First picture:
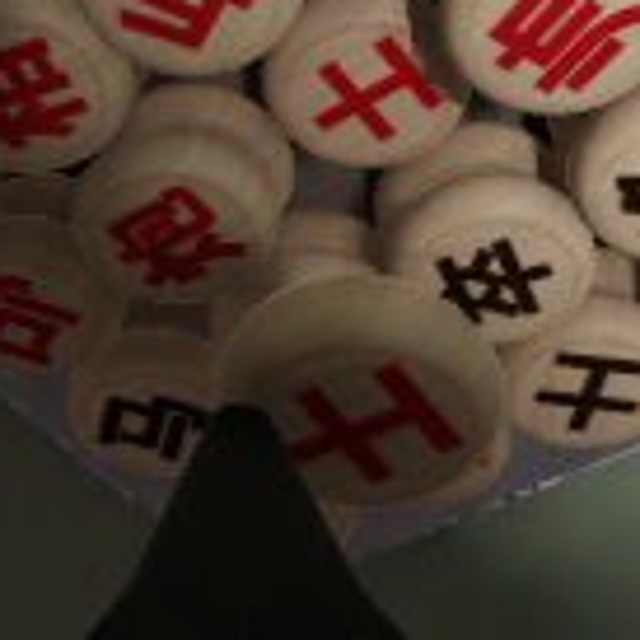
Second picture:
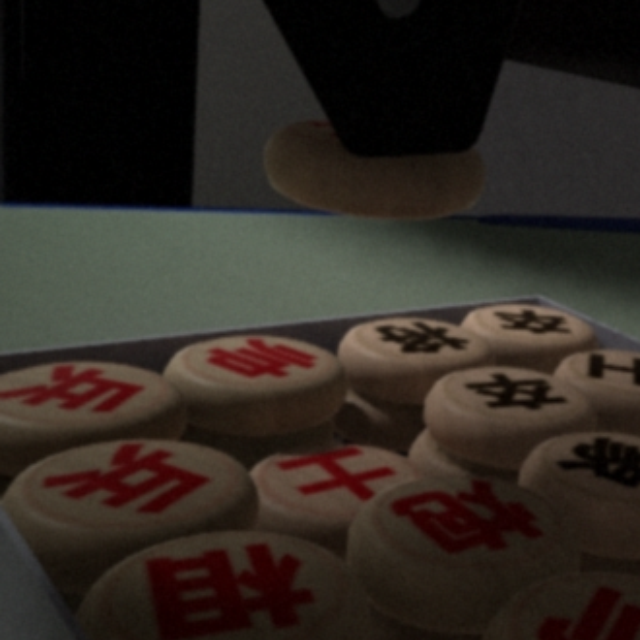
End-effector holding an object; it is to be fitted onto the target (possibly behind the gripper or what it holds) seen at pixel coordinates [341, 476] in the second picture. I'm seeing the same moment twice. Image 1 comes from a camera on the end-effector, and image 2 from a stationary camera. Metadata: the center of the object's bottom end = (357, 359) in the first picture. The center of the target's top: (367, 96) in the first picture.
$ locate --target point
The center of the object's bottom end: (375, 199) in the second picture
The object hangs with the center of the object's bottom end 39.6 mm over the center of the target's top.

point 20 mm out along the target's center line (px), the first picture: (374, 207)
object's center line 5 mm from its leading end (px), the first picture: (358, 402)
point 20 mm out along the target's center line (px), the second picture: (352, 338)
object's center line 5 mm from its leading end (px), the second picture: (378, 159)
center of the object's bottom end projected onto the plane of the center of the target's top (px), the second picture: (351, 484)
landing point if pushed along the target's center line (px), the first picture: (347, 106)

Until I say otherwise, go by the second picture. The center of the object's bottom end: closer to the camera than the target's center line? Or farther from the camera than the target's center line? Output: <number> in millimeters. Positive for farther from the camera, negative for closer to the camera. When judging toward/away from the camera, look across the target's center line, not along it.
-2.5

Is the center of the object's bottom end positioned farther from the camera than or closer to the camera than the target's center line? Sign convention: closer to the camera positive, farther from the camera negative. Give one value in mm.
2.5

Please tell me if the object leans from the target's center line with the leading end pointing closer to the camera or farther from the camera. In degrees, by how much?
farther, 1 degree

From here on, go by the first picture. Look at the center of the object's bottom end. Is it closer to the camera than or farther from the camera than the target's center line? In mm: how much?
farther, 1.5 mm

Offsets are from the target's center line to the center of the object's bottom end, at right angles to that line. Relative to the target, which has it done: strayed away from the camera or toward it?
away
